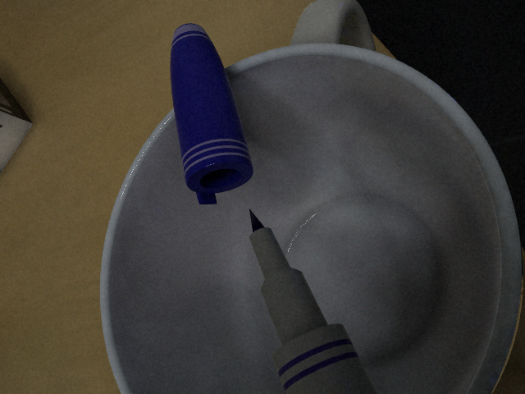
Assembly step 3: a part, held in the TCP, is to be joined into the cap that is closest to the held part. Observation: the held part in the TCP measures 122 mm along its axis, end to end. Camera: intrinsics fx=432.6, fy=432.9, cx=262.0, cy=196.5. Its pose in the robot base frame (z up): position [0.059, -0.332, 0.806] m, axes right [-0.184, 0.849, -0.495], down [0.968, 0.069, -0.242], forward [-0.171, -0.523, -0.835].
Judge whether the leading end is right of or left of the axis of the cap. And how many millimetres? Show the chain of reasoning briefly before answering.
Leading end at (249, 208), cap at (220, 178)
Gap along the axis ≈ 11.3 mm
Pushed straight in, it lands at (239, 167)
Its miss has a component of 20.9 px right
Scale that way ≈ 3.87 px/mm
Offset = 20.9 / 3.87 = 5.4 mm
Final answer: right, 5.4 mm

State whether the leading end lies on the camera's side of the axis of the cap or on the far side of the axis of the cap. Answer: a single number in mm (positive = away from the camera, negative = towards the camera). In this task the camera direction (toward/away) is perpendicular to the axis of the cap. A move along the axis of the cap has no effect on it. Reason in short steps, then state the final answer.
Leading end at (249, 208), cap at (220, 178)
Gap along the axis ≈ 11.3 mm
Pushed straight in, it lands at (239, 167)
Its miss has a component of 6.5 px towards the camera
Scale that way ≈ 1.68 px/mm
Offset = 6.5 / 1.68 = 3.9 mm
Final answer: -3.9

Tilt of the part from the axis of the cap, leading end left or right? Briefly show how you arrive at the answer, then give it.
Leading end at (249, 208)
30 mm back along its center line: (298, 319)
If it were straight, that would be at (278, 332)
The difference has a component of 20.6 px right
At about 4.66 px/mm, that's 20.6 / 4.66 = 4.4 mm
Its rear end leans asin(4.4 / 30) = 8° that way, so its leading end points left
Final answer: left

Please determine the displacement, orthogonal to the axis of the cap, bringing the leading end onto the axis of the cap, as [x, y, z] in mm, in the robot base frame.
[3.0, -5.9, -0.8]

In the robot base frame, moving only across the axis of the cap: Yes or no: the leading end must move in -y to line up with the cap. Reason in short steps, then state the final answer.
Move right ≈ -5.4 mm, along [-0.41, 0.78, -0.48]
Move away from the camera ≈ 3.8 mm, along [0.20, -0.44, -0.88]
y: -5.4 × 0.78 + 3.8 × -0.44 = -5.9 mm
Final answer: yes

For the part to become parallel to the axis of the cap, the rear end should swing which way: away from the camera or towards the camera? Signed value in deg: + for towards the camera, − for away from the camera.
-12

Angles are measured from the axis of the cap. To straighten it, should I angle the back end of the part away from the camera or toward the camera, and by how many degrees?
Away from the camera, 12 degrees

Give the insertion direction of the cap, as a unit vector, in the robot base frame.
[-0.89, -0.45, 0.02]

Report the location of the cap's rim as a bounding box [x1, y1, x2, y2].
[199, 168, 240, 188]

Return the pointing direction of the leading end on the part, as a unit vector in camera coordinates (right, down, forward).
[-0.36, -0.76, 0.53]

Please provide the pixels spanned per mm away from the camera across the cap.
1.6

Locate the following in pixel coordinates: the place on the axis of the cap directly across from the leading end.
(229, 218)

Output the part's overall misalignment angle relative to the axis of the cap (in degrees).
14 degrees
